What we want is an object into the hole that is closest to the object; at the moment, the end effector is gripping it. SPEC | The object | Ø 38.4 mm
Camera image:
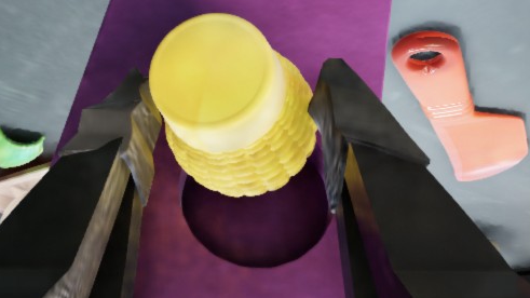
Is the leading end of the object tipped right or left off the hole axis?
right

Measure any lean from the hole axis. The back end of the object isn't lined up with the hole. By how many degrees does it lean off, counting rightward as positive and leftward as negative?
-12°

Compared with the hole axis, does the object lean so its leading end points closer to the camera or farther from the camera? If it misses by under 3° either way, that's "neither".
farther

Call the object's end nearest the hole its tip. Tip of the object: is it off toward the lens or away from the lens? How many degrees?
Away from the lens, 8°

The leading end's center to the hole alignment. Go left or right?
right

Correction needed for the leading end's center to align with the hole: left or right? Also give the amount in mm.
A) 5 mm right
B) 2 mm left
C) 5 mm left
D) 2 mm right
A

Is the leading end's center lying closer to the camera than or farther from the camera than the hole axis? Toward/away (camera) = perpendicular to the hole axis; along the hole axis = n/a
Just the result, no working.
farther

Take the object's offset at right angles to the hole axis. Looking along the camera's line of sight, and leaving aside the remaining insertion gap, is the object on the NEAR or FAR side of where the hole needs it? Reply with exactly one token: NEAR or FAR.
FAR
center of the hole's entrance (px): (257, 187)
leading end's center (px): (245, 125)
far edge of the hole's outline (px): (266, 115)
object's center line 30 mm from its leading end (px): (219, 85)
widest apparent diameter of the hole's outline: 158 px
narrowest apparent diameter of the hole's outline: 151 px
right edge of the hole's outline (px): (336, 198)
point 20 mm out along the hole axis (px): (262, 161)
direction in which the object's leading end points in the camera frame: [0.23, 0.34, 0.91]
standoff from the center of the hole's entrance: 6 mm
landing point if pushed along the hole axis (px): (244, 134)
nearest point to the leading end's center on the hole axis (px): (258, 179)
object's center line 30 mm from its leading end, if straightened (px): (250, 71)
